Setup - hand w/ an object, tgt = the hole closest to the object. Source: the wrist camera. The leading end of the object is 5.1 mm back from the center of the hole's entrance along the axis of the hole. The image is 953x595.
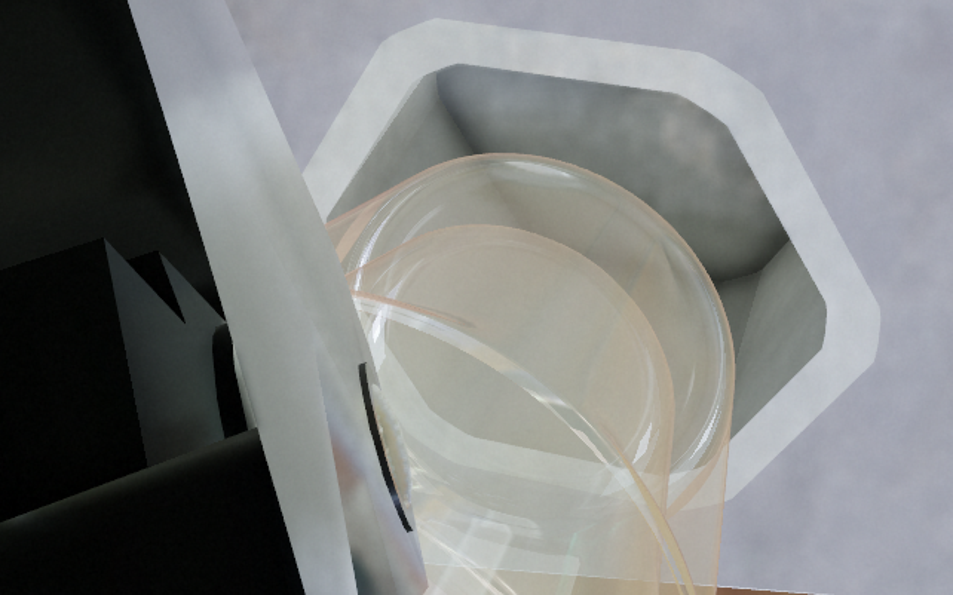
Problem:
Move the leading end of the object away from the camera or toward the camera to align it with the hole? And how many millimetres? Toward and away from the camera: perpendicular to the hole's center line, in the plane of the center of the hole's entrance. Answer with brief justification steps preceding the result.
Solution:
Leading end at (534, 337), hole at (564, 281)
Gap along the axis ≈ 5.1 mm
Pushed straight in, it lands at (550, 302)
Its miss has a component of 25.4 px away from the camera
Scale that way ≈ 8.5 px/mm
Offset = 25.4 / 8.5 = 3.0 mm
So: 3.0 mm toward
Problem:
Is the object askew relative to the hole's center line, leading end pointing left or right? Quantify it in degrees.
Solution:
5° right
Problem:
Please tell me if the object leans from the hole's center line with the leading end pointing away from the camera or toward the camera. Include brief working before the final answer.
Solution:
Leading end at (534, 337)
20 mm back along its center line: (457, 453)
If it were straight, that would be at (463, 493)
The difference has a component of 29.8 px toward the camera
At about 8.88 px/mm, that's 29.8 / 8.88 = 3.4 mm
Its tail end leans asin(3.4 / 20) = 10° that way, so its leading end points away from the camera
So: Away
